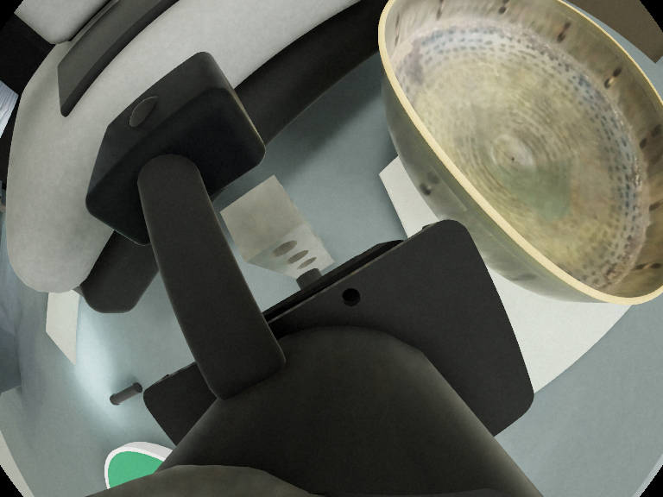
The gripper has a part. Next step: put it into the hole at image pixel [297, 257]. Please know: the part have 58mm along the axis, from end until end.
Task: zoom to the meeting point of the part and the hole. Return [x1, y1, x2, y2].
[240, 220, 340, 320]
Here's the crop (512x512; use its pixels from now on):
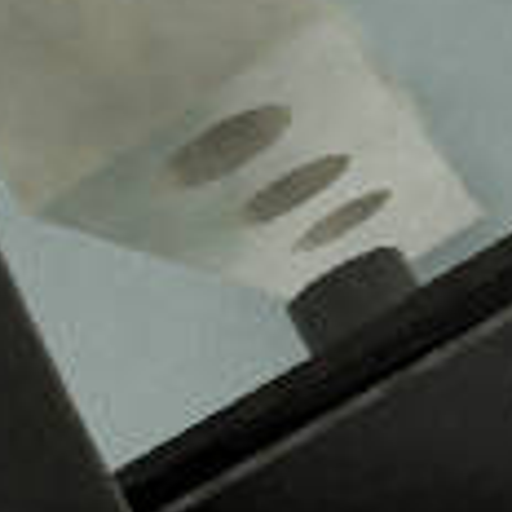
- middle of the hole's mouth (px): (292, 191)
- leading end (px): (341, 281)
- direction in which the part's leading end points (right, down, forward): [-0.51, -0.82, 0.28]
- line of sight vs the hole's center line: 75 degrees
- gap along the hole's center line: 15.6 mm
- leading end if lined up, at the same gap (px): (353, 293)
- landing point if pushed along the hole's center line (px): (277, 173)
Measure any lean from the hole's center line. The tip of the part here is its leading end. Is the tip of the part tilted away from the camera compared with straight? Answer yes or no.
yes
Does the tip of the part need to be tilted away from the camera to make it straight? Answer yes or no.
no
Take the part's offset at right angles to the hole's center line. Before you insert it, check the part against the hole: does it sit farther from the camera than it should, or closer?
Closer
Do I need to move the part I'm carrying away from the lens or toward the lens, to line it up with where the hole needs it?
I need to move it away from the lens.
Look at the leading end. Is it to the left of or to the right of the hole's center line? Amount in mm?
0.5 mm left
